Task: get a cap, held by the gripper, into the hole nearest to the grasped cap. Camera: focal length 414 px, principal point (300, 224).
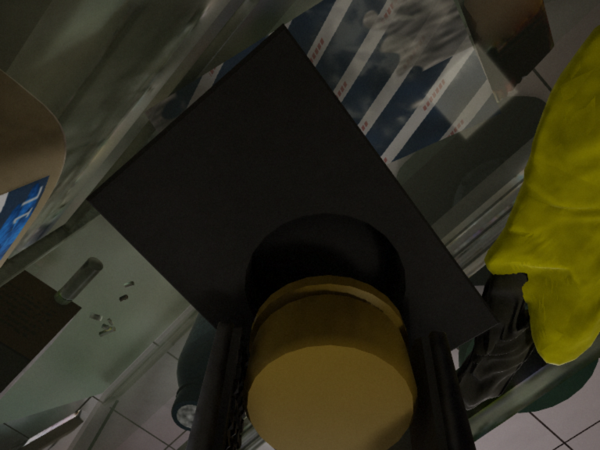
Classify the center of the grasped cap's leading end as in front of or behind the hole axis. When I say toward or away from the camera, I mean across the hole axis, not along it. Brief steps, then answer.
Leading end at (327, 341), hole at (324, 288)
Gap along the axis ≈ 5.3 mm
Pushed straight in, it lands at (327, 330)
Its miss has a component of 41.8 px away from the viewer
Scale that way ≈ 2.86 px/mm
Offset = 41.8 / 2.86 = 14.6 mm
Answer: Behind
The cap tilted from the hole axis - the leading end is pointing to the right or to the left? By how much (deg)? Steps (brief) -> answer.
Leading end at (327, 341)
20 mm back along its center line: (329, 394)
If it were straight, that would be at (331, 390)
The difference has a component of 2.3 px to the left
At about 3.98 px/mm, that's 2.3 / 3.98 = 0.6 mm
Its back end leans asin(0.6 / 20) = 2° that way, so its leading end points to the right
Answer: 2° right
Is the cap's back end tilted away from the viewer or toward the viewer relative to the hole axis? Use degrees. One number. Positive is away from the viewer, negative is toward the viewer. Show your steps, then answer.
If it were straight, the cap would be seen about 36° from end-on
It's seen about 41° from end-on
Its back end leans 41 - 36 = 5° away from the viewer, so its leading end points toward the viewer
Answer: +5
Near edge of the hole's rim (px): (320, 212)
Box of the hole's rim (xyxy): [244, 212, 405, 355]
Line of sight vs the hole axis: 30°
